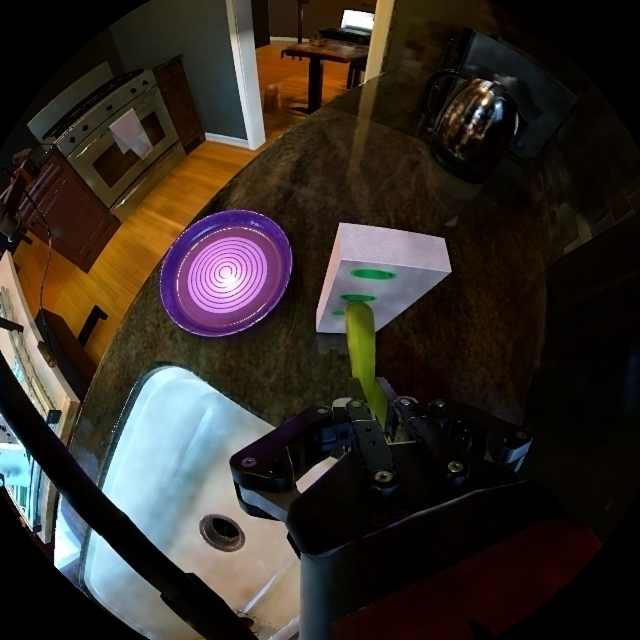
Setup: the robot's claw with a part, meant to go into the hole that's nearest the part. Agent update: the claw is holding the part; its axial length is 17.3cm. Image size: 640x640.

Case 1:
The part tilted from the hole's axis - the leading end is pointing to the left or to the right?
left
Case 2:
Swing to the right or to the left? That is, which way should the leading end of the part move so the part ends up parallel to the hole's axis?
right
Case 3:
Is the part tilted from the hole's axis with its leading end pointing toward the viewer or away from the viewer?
away
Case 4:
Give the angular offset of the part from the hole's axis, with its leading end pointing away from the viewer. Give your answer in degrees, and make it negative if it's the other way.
6
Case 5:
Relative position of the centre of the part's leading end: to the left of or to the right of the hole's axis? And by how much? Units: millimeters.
left, 0.3 mm
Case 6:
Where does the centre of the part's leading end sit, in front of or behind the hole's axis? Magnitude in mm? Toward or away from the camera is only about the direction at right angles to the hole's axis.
behind, 6.7 mm
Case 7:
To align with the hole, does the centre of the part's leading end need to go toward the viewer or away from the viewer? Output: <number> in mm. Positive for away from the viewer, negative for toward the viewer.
-6.7
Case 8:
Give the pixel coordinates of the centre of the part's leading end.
(358, 302)
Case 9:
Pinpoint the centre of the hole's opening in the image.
(358, 297)
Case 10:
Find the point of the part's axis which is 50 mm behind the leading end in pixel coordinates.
(362, 365)
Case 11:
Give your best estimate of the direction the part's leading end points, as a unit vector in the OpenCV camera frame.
[-0.01, -0.92, 0.39]
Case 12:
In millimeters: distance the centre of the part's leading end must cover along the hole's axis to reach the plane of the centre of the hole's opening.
1.1 mm
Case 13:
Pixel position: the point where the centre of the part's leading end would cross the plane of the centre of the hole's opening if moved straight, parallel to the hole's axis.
(358, 300)
